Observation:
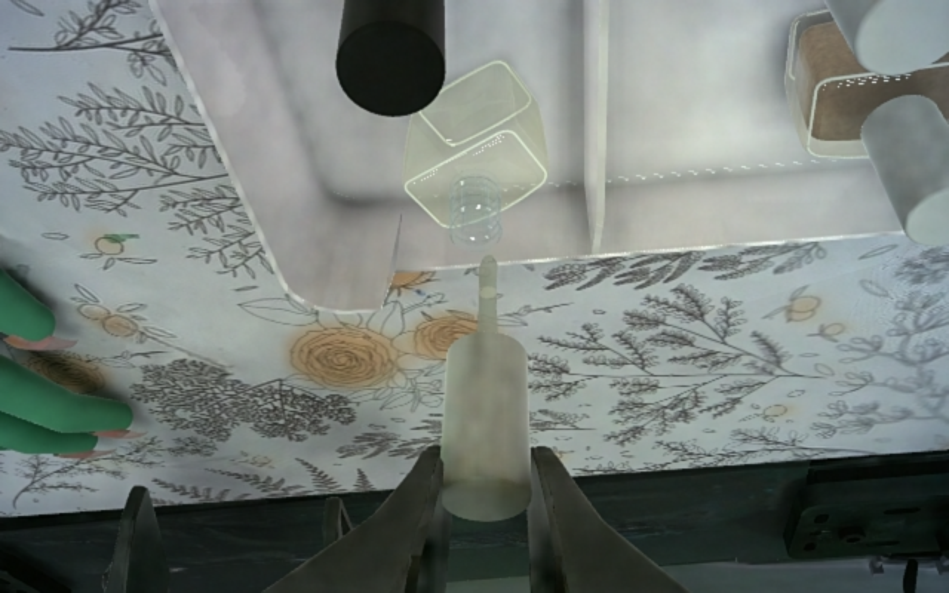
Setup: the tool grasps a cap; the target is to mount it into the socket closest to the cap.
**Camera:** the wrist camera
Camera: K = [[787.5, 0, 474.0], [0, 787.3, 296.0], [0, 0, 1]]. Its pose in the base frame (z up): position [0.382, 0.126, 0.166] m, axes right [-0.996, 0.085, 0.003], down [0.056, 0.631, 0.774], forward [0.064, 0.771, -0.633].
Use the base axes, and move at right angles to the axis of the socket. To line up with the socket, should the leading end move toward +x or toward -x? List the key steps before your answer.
Move to the right ≈ -2.7 mm, along [-1.00, 0.07, 0.00]
Move away from the viewer ≈ -2.7 mm, along [0.07, 1.00, 0.00]
x: -2.7 × -1.0 + -2.7 × 0.07 = 2.5 mm
Answer: +x

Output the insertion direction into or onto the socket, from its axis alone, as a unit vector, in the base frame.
[0.00, 0.00, -1.00]

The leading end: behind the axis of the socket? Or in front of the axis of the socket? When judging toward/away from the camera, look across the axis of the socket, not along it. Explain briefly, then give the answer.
Leading end at (488, 258), socket at (475, 236)
Gap along the axis ≈ 4.0 mm
Pushed straight in, it lands at (487, 244)
Its miss has a component of 8.7 px away from the viewer
Scale that way ≈ 3.18 px/mm
Offset = 8.7 / 3.18 = 2.7 mm
Answer: behind

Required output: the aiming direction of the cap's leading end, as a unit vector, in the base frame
[-0.02, 0.07, -1.00]

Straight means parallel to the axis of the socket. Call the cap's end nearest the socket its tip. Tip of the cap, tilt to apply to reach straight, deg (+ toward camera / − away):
4°

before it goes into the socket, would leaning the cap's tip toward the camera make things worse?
no

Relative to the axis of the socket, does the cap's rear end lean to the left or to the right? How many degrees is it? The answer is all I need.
left, 1°

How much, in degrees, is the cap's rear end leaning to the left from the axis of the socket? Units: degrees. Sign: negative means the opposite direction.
1

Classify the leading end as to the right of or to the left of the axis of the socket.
right

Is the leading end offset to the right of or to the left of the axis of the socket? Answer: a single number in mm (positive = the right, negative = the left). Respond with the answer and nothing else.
2.7
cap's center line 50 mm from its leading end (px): (485, 462)
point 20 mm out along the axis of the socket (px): (475, 309)
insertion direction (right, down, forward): [0.00, -0.77, 0.63]
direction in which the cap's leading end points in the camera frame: [0.02, -0.73, 0.68]
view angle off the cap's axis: 44°
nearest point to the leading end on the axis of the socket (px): (475, 249)
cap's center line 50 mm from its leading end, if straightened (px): (492, 471)
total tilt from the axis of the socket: 4°
